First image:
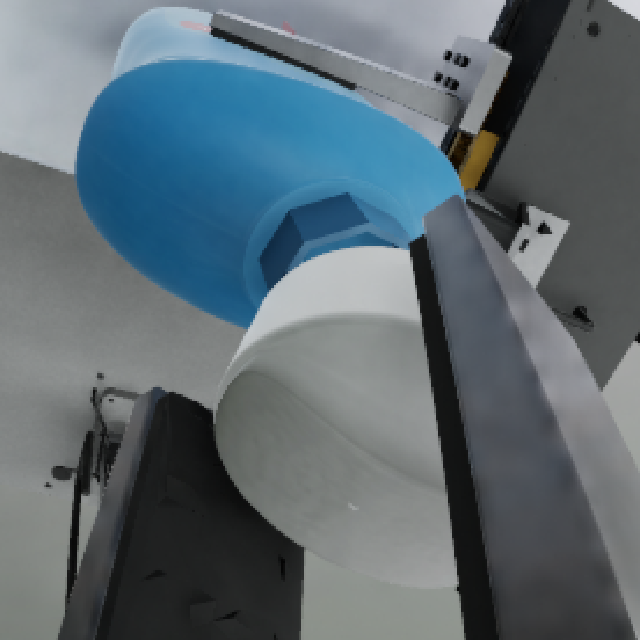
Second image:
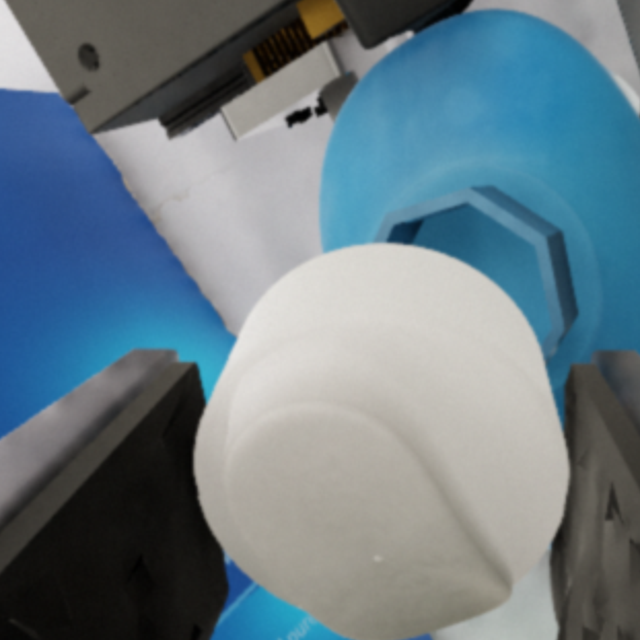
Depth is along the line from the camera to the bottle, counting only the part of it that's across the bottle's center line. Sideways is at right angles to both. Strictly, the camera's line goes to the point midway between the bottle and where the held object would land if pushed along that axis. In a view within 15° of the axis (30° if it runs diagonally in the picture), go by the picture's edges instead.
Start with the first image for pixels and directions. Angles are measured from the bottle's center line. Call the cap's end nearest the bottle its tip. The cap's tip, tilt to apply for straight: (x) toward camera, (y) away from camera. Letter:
x
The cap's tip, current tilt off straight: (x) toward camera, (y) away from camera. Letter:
y
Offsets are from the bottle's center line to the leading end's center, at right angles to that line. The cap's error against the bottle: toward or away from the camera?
Toward
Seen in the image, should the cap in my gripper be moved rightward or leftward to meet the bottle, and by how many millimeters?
Rightward, 1.1 mm
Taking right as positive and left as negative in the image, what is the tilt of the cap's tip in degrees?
19°
